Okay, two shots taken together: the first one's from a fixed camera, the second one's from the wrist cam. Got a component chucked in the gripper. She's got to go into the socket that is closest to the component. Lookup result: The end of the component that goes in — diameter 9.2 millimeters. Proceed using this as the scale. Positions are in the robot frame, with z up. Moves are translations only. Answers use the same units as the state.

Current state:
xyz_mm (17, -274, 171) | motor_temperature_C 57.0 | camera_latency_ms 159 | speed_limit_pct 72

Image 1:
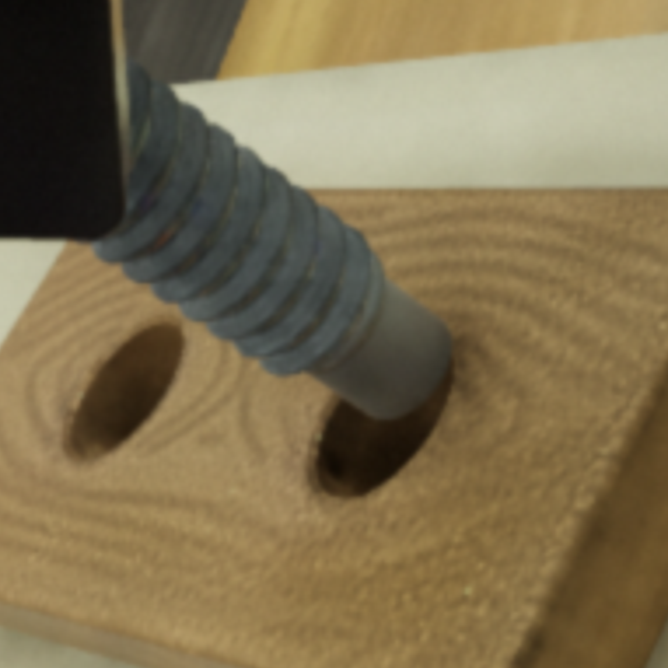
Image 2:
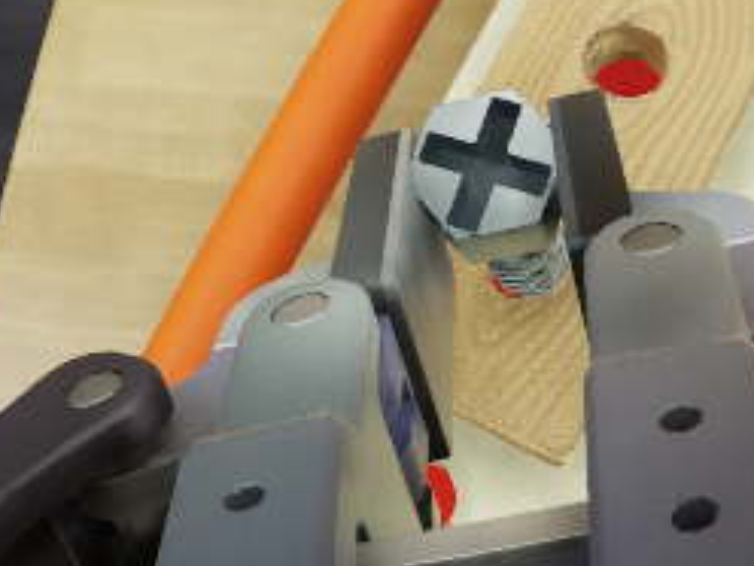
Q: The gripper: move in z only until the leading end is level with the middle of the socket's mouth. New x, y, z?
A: (17, -274, 170)
